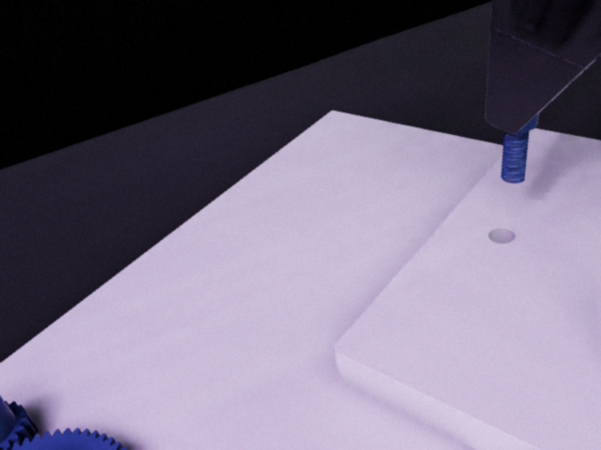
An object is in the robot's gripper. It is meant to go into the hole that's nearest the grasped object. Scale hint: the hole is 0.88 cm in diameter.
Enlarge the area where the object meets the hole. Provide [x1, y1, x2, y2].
[420, 80, 600, 260]
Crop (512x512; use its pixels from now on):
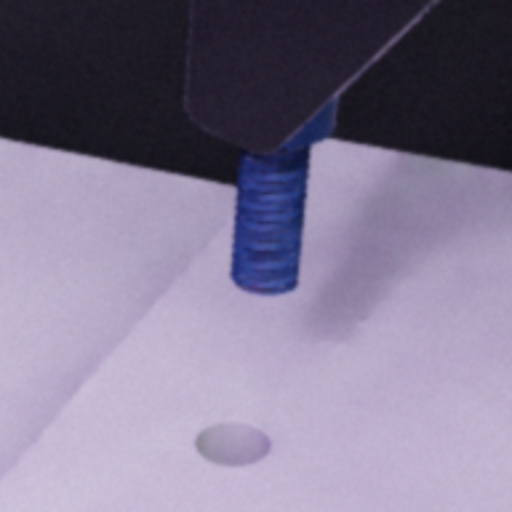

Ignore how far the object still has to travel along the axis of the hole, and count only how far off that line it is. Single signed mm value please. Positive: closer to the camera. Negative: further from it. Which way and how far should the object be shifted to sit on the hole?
7

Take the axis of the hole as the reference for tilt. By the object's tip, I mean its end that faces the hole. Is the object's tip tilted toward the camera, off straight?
Yes.

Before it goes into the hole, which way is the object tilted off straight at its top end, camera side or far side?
Far side

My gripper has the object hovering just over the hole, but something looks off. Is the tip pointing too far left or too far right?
Too far left.

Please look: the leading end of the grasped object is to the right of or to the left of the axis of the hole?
right

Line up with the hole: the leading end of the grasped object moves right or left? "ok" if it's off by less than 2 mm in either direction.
left
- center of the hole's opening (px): (232, 442)
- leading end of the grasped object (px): (263, 280)
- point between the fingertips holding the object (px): (262, 118)
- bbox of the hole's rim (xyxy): [196, 421, 269, 465]
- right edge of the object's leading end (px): (298, 281)
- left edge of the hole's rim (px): (196, 441)
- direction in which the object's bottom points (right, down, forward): [0.10, 0.84, 0.53]
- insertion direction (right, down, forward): [0.16, 0.79, 0.59]
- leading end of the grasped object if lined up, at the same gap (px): (237, 312)
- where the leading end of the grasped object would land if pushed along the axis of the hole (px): (257, 409)
